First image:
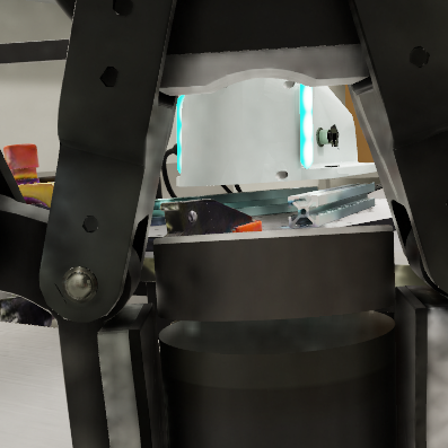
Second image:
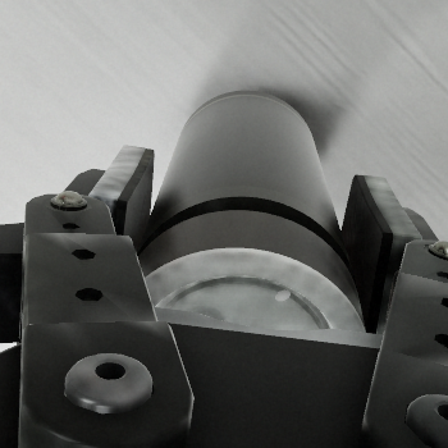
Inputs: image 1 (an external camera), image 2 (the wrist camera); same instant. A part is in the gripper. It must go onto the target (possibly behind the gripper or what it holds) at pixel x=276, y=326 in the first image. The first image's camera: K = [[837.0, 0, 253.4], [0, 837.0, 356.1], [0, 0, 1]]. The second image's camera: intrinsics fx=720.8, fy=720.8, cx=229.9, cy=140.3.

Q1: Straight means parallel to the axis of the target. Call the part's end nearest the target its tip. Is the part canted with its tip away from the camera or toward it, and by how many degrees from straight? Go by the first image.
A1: Tip toward the camera, 6°

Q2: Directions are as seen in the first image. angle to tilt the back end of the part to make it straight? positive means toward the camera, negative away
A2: +6°

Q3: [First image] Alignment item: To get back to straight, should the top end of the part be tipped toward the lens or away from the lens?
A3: The top end should be tipped 6° toward the lens.
